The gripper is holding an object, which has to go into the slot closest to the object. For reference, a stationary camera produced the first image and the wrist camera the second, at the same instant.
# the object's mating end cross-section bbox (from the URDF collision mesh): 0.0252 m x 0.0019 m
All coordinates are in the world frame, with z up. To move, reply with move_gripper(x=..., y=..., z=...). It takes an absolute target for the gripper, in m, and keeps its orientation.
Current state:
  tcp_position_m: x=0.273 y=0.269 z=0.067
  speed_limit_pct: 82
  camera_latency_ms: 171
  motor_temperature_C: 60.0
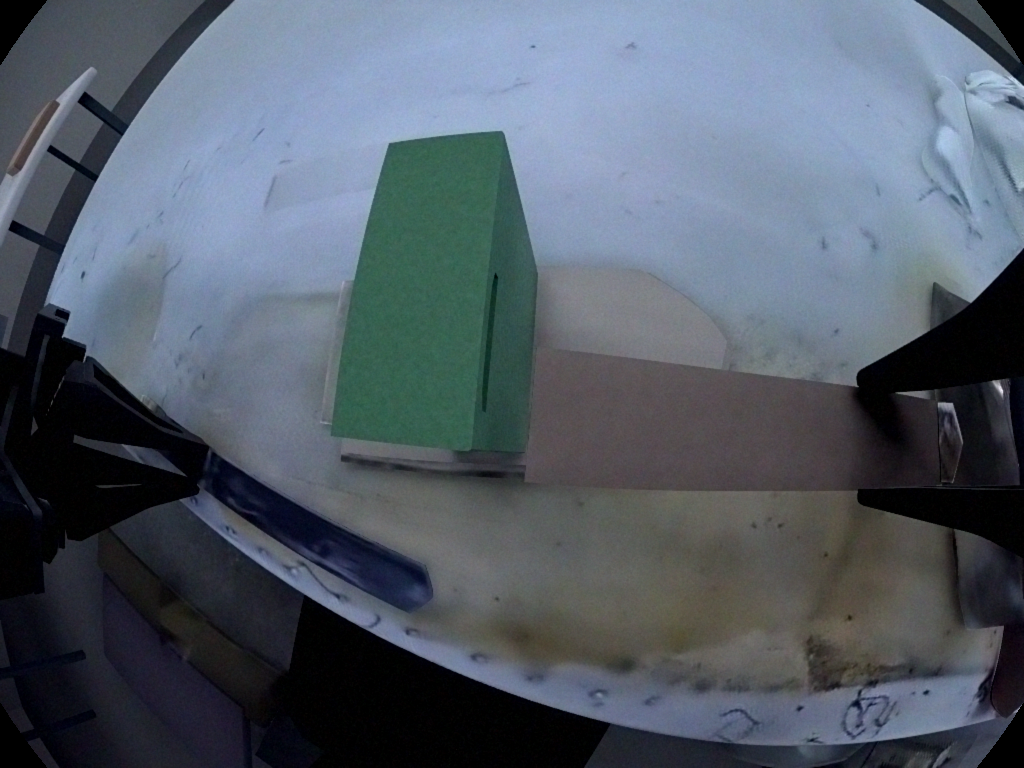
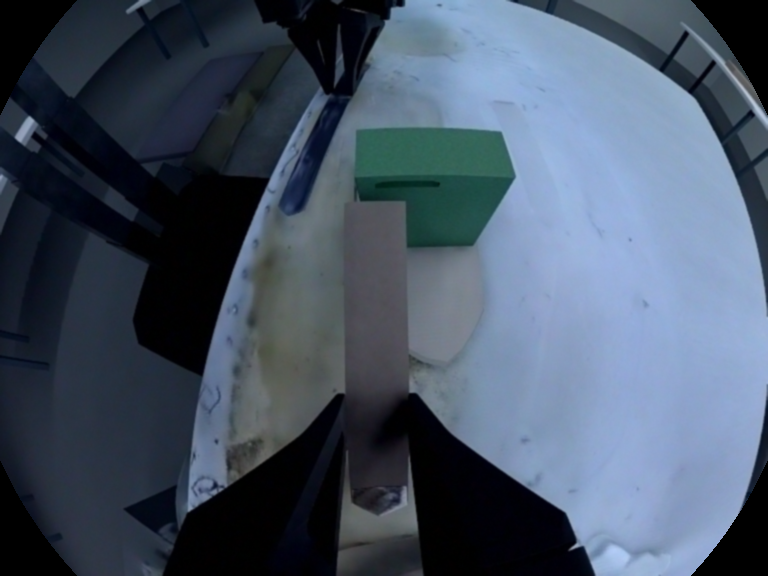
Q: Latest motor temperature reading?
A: 60.0 C
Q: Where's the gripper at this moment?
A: x=0.273 y=0.269 z=0.067
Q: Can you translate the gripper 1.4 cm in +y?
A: move_gripper(x=0.273, y=0.283, z=0.067)
